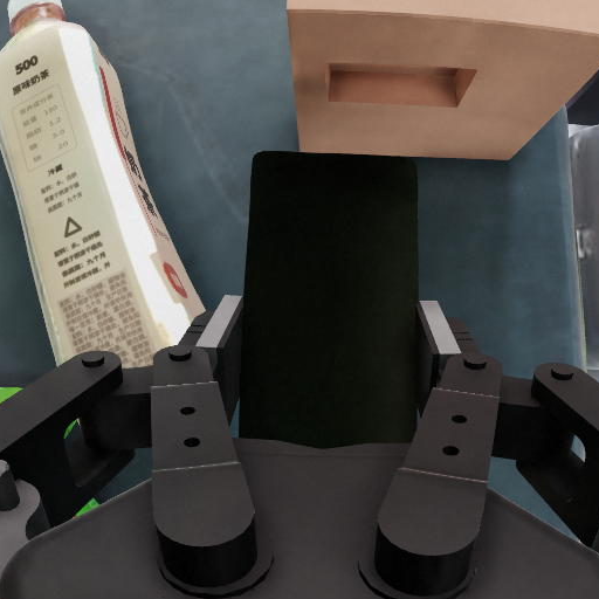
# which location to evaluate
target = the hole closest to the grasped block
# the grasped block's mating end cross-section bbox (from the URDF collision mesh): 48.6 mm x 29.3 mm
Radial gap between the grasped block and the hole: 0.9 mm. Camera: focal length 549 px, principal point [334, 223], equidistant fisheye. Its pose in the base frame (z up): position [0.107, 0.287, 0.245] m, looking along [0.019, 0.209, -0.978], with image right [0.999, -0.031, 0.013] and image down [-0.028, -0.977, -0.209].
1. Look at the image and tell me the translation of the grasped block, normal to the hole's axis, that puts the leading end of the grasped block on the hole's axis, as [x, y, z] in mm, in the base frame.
[21.5, -1.0, -6.3]

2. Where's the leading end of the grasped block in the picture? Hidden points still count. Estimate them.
[332, 168]

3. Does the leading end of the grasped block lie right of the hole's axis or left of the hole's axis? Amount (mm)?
21.0 mm left

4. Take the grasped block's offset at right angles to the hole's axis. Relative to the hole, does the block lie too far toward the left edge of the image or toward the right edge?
It lies too far toward the left edge.

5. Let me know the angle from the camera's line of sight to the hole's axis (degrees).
64

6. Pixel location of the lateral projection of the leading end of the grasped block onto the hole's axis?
[398, 176]

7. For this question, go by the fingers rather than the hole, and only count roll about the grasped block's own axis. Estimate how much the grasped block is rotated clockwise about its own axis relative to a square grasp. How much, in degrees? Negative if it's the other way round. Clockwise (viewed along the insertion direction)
5

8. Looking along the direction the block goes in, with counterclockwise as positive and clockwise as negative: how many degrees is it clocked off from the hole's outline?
-3°

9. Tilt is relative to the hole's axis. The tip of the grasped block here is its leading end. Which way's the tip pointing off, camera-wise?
Away from the camera.

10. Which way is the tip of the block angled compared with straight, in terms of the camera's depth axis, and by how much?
Away from the camera, 2°

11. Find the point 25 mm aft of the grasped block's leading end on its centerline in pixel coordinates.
[330, 246]

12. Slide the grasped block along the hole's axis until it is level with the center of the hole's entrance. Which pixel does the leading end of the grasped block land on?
[334, 75]

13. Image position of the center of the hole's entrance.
[396, 85]

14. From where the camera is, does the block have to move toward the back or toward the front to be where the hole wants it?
back

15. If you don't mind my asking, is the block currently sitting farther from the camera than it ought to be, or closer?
closer

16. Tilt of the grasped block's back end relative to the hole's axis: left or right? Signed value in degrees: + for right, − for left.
0

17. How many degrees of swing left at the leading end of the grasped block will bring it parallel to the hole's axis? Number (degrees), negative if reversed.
0

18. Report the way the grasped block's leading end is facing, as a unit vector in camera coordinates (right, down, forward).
[0.03, -0.97, 0.25]

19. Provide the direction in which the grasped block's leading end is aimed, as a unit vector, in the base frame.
[0.06, 1.00, -0.04]

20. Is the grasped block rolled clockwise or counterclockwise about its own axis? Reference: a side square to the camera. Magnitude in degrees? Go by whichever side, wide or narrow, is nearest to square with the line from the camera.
4° clockwise

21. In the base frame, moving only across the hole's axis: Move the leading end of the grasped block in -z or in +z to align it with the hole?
-z

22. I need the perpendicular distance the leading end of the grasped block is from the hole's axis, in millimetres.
22.4
